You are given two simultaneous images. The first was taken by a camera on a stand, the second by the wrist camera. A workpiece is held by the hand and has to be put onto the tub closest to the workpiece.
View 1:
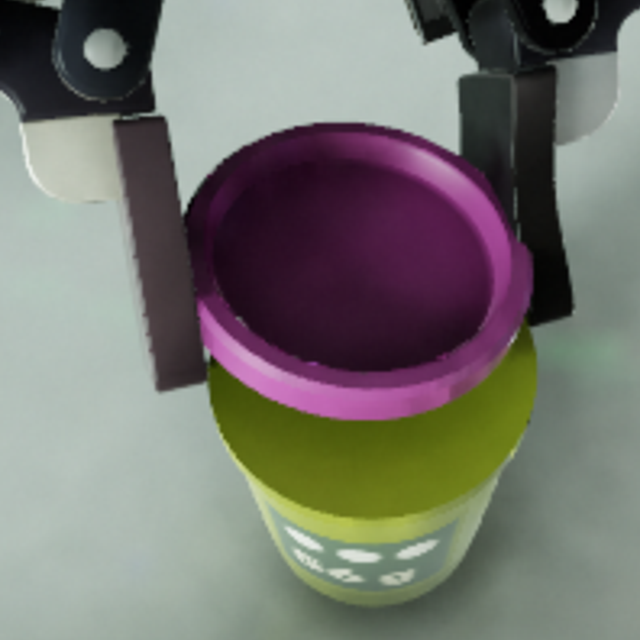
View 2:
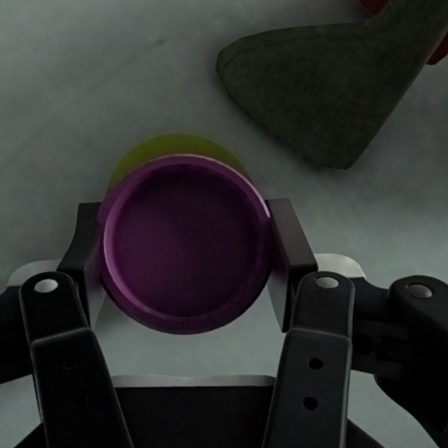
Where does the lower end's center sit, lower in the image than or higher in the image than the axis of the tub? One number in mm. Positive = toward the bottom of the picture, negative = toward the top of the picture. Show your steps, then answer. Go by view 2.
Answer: Lower end at (184, 244), tub at (184, 207)
Gap along the axis ≈ 5.2 mm
Pushed straight on, it lands at (180, 247)
Its miss has a component of 40.7 px toward the bottom of the picture
Scale that way ≈ 3.32 px/mm
Offset = 40.7 / 3.32 = 12.3 mm
Final answer: 12.3

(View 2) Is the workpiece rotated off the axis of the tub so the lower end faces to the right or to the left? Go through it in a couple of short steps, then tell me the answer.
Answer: Lower end at (184, 244)
10 mm back along its center line: (184, 237)
If it were straight, that would be at (190, 237)
The difference has a component of 6.2 px to the left
At about 3.7 px/mm, that's 6.2 / 3.7 = 1.7 mm
Its top leans asin(1.7 / 10) = 10° that way, so its lower end points to the right
Final answer: right
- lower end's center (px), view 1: (351, 269)
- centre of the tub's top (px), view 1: (370, 359)
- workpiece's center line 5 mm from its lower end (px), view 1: (355, 247)
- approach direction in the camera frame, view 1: [0.09, 0.62, 0.78]
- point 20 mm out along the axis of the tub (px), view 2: (197, 187)
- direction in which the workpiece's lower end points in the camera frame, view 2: [-0.02, 0.25, 0.97]
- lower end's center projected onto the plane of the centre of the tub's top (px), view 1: (353, 289)
